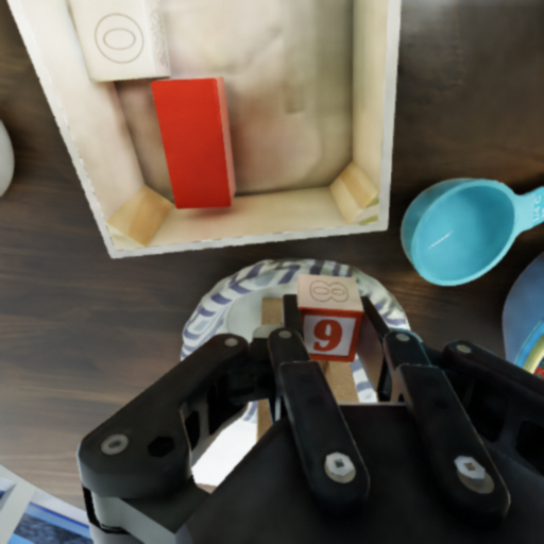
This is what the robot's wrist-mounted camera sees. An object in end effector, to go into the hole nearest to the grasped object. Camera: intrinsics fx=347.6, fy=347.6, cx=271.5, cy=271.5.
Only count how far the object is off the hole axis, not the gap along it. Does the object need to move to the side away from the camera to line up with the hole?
No
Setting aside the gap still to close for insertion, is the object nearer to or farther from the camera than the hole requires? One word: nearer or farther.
farther
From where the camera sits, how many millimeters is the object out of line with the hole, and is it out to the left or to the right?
5 mm, to the right
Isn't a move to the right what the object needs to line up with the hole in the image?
No
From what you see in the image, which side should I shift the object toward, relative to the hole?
The left
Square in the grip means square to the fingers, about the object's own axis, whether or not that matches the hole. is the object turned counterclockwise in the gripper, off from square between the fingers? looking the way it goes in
no
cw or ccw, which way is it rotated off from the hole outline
cw
